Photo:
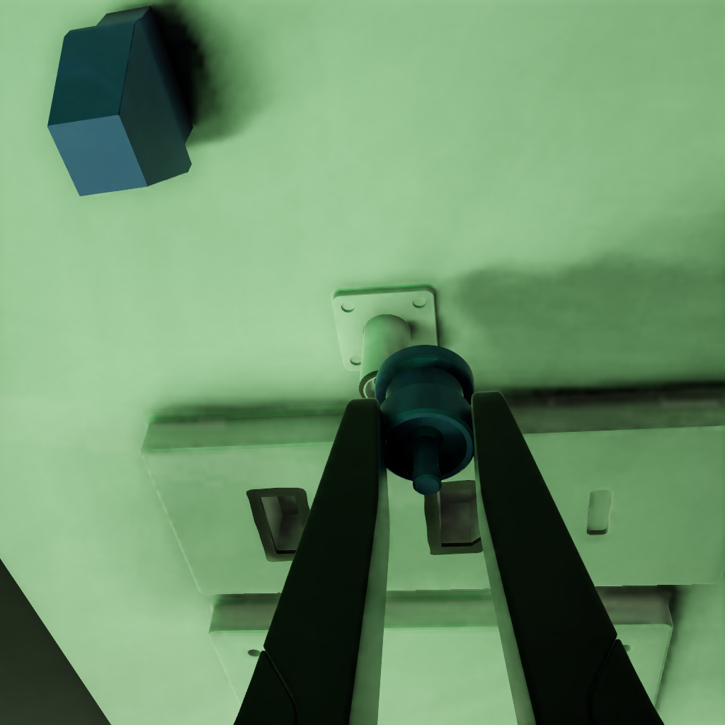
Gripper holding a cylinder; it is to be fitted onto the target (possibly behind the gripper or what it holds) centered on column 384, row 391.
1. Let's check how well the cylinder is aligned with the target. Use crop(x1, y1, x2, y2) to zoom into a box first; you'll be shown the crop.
crop(300, 220, 620, 540)
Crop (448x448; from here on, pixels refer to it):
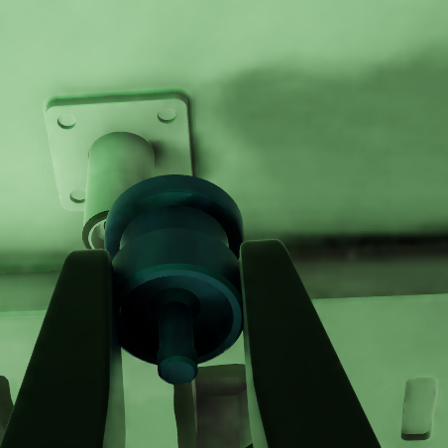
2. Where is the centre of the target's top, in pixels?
[117, 239]
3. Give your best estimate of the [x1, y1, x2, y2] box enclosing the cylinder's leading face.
[105, 171, 242, 278]
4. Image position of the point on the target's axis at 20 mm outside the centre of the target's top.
[111, 371]
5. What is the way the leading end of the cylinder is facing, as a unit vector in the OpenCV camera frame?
[0.05, -0.59, 0.81]
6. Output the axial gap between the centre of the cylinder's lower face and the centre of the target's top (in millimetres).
7 mm
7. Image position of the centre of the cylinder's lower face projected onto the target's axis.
[115, 283]
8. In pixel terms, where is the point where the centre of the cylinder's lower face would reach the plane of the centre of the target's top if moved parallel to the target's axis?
[173, 182]
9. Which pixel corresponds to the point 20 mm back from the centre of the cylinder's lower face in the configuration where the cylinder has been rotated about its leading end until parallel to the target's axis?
[174, 370]
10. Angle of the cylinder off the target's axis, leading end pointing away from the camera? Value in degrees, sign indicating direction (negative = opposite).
6
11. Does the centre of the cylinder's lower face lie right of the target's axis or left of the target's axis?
Right
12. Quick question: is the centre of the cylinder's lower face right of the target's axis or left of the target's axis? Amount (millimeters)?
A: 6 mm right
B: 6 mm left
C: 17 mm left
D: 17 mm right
A
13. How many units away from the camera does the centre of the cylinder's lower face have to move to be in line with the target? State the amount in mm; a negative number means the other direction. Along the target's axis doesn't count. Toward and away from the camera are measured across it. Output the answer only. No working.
9
